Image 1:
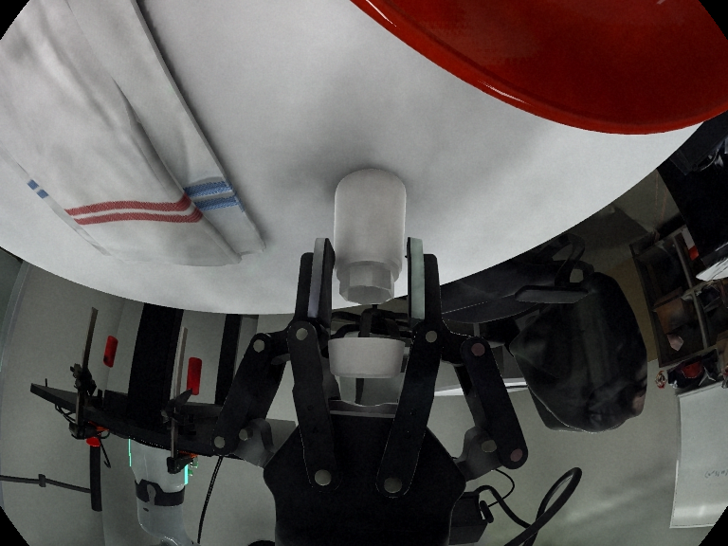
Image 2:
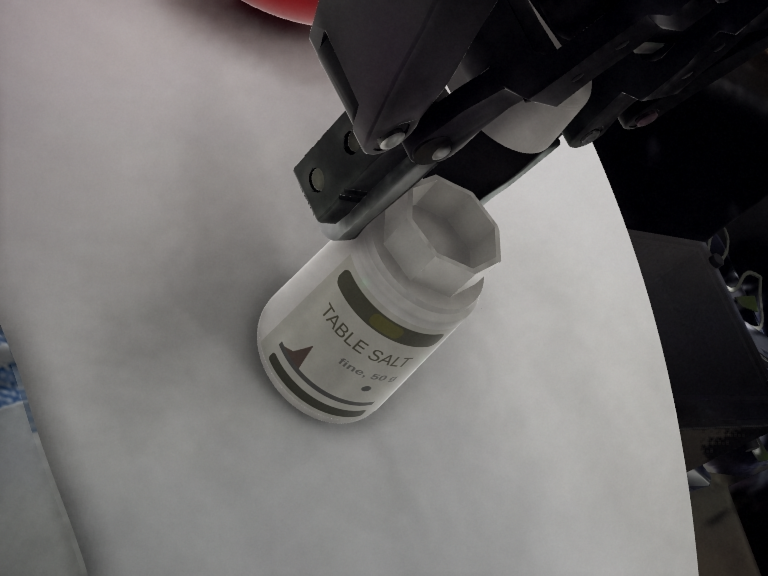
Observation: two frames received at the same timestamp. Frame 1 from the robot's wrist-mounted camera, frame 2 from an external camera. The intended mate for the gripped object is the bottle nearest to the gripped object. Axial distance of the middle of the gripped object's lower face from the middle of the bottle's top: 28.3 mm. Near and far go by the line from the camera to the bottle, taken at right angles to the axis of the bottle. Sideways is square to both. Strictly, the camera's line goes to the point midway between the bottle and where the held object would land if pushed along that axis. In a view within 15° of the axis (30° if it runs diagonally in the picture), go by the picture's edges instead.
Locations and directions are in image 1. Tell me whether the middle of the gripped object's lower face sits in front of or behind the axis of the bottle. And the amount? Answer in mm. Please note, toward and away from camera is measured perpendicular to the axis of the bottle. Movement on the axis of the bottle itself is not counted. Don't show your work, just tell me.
16 mm in front

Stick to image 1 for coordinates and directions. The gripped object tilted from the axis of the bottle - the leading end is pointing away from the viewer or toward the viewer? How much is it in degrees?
5 degrees toward
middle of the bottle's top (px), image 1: (366, 295)
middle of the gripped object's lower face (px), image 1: (366, 343)
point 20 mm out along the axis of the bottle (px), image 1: (365, 334)
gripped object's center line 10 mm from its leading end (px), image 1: (365, 367)
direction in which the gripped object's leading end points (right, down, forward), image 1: [0.03, -0.93, 0.37]
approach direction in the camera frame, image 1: [0.03, -0.90, 0.44]
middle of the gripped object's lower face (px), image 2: (499, 87)
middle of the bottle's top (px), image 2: (454, 222)
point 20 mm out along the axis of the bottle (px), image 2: (507, 169)
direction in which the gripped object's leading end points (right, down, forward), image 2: [-0.54, 0.45, 0.71]
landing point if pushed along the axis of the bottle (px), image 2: (427, 168)
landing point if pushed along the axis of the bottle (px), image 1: (367, 282)
